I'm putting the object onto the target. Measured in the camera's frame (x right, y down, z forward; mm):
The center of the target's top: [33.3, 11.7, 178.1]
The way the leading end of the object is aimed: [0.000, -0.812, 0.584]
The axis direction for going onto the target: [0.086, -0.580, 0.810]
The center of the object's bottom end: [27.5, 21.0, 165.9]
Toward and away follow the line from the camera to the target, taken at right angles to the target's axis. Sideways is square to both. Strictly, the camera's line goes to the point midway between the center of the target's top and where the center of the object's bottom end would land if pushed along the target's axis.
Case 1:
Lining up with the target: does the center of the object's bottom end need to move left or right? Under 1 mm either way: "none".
right

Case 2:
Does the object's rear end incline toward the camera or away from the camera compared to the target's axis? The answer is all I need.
away

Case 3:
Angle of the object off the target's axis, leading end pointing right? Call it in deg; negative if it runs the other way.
-2
